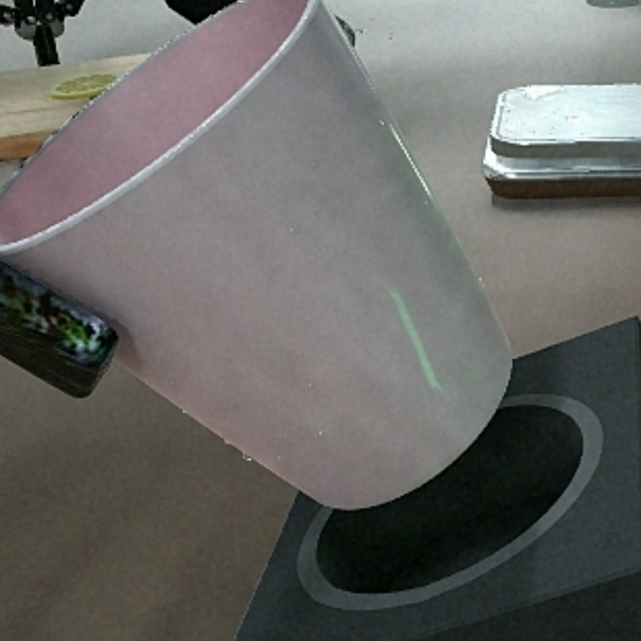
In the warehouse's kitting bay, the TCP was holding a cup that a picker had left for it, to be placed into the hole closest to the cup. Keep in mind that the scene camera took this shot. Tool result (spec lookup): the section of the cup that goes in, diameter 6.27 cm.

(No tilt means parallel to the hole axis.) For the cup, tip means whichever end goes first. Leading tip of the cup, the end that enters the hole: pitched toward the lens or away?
Away
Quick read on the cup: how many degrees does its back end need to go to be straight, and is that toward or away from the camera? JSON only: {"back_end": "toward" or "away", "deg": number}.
{"back_end": "away", "deg": 7}
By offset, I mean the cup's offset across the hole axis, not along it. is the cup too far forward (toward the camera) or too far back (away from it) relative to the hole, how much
too far back, 5.2 mm
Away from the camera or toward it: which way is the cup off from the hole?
away
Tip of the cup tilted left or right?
Right
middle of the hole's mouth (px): [448, 491]
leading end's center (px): [411, 415]
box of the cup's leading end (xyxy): [311, 326, 515, 513]
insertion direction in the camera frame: [0.39, 0.83, 0.40]
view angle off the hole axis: 62 deg
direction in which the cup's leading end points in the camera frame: [0.50, 0.68, 0.53]
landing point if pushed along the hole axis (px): [446, 480]
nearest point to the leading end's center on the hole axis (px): [412, 425]
